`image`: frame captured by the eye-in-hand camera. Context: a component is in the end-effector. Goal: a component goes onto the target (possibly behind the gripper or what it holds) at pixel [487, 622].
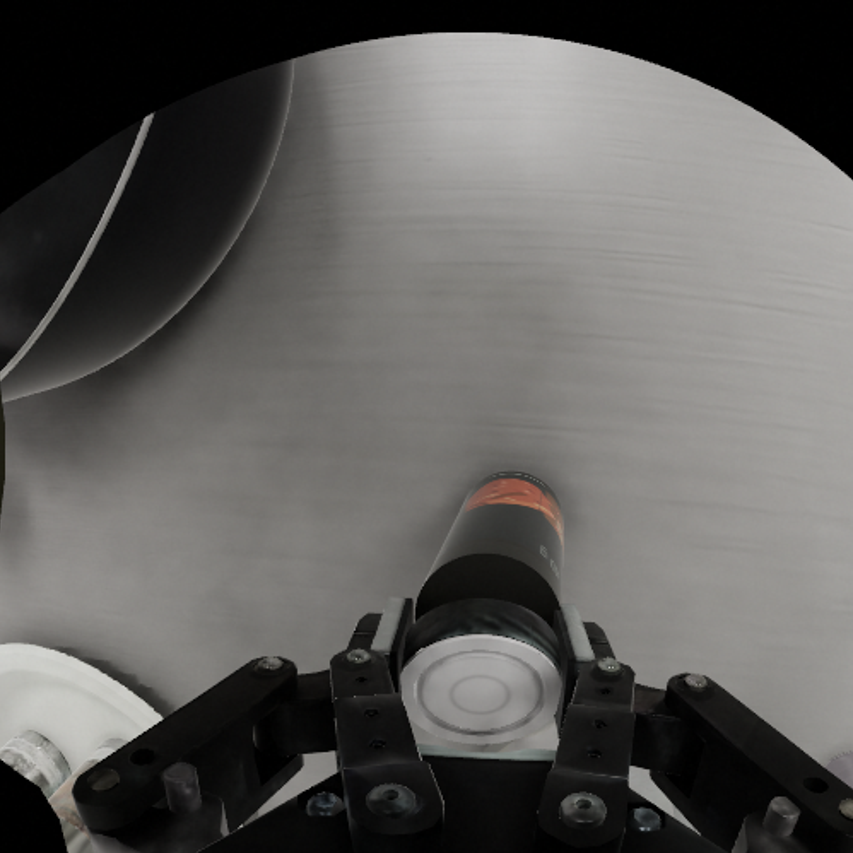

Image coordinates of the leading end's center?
(480, 657)

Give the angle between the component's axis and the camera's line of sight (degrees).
47

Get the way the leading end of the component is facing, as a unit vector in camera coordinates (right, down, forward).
[0.07, -0.62, 0.78]

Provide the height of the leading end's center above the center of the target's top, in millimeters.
12.2

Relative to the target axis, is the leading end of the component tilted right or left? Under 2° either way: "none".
left

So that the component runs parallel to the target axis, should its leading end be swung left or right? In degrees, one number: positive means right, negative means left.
+9

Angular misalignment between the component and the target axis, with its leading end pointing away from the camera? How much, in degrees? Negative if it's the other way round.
-15

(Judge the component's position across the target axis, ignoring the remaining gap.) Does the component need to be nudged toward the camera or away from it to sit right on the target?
Toward it

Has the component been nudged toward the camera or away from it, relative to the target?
Away from it
